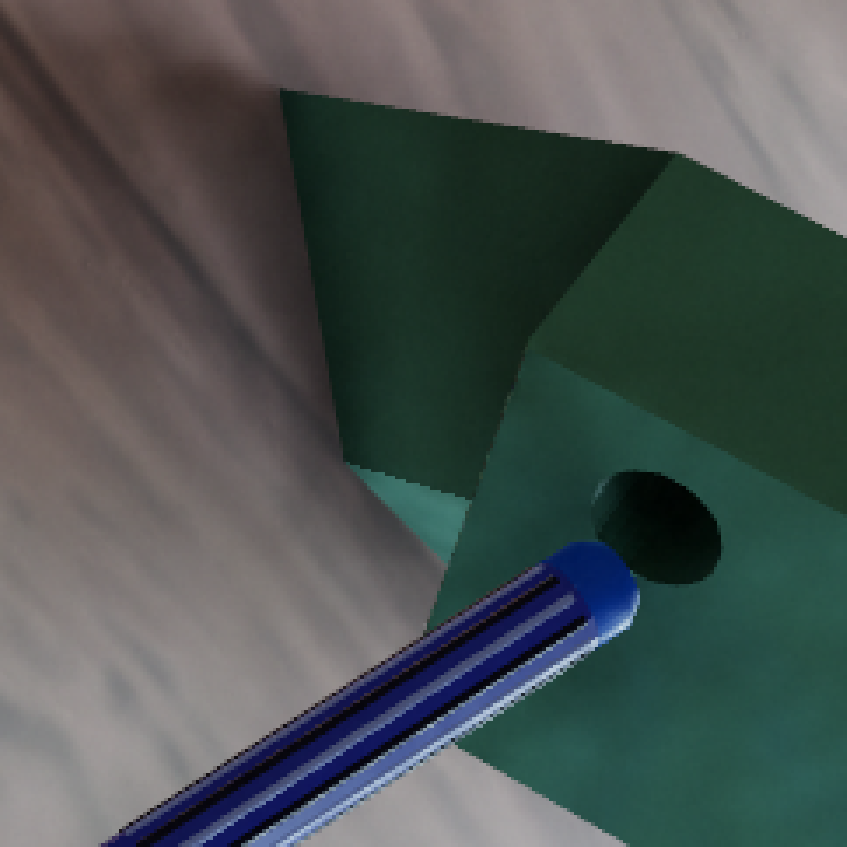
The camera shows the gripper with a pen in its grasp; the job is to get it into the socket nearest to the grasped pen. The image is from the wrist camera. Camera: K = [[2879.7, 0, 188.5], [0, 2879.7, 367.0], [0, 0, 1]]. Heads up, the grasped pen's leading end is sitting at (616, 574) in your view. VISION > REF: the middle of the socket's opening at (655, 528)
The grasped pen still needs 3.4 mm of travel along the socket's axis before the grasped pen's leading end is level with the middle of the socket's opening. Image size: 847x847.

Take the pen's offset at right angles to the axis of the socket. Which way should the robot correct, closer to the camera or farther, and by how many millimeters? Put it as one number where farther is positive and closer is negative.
-2.2 mm
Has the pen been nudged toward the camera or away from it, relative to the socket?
Away from it
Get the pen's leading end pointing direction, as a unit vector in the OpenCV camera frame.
[0.83, -0.49, 0.26]
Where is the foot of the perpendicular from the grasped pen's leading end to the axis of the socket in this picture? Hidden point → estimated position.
(635, 558)
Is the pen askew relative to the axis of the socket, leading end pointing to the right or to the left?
Right
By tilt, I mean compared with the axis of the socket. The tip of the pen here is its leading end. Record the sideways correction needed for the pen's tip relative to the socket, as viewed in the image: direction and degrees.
Left, 21°
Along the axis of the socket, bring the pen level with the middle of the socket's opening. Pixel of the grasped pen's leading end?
(637, 544)
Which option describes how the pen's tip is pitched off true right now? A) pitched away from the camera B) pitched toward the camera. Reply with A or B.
B
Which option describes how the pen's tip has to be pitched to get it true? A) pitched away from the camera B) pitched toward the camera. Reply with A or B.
A
